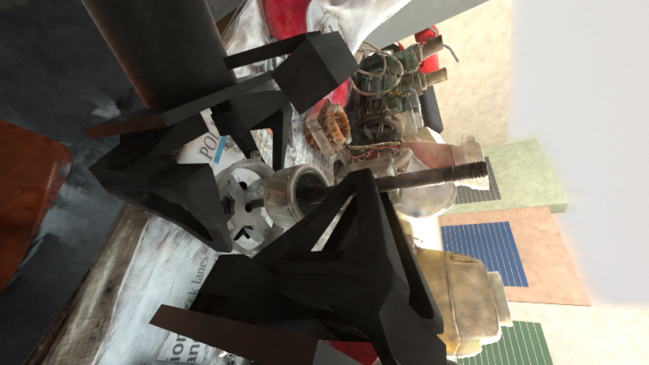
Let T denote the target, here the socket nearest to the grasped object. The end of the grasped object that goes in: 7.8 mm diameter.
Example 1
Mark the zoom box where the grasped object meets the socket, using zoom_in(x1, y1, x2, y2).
zoom_in(220, 150, 320, 250)
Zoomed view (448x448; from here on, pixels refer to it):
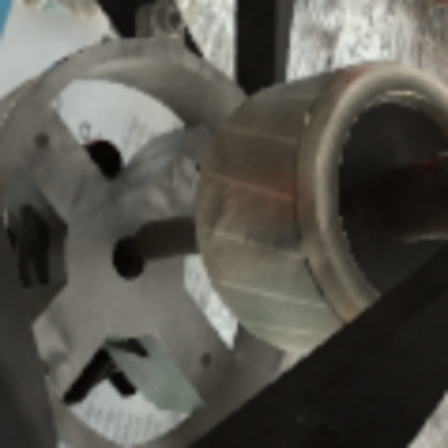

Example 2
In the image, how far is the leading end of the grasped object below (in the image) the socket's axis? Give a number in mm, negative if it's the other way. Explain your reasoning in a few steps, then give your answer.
Leading end at (152, 240), socket at (129, 257)
Gap along the axis ≈ 1.9 mm
Pushed straight in, it lands at (145, 242)
Its miss has a component of 12.8 px toward the top of the picture
Scale that way ≈ 5.22 px/mm
Offset = 12.8 / 5.22 = 2.5 mm
So: -2.5

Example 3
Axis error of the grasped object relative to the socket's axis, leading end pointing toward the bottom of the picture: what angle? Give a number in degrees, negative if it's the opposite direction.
-1

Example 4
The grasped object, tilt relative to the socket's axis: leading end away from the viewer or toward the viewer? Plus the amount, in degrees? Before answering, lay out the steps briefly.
If it were straight, the grasped object would be seen about 44° from end-on
It's seen about 36° from end-on
Its tail end leans 44 - 36 = 8° toward the viewer, so its leading end points away from the viewer
So: Away, 8°

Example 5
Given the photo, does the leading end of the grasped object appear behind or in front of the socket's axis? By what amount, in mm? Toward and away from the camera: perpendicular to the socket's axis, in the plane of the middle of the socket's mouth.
Behind, 4.5 mm

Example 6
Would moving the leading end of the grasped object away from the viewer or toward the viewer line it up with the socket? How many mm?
Toward, 4.5 mm
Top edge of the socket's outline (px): (126, 236)
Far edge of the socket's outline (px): (145, 254)
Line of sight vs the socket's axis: 43°
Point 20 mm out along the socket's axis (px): (206, 244)
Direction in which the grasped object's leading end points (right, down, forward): [-0.78, 0.15, 0.60]
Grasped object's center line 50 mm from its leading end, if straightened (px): (361, 204)
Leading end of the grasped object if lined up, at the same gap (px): (136, 256)
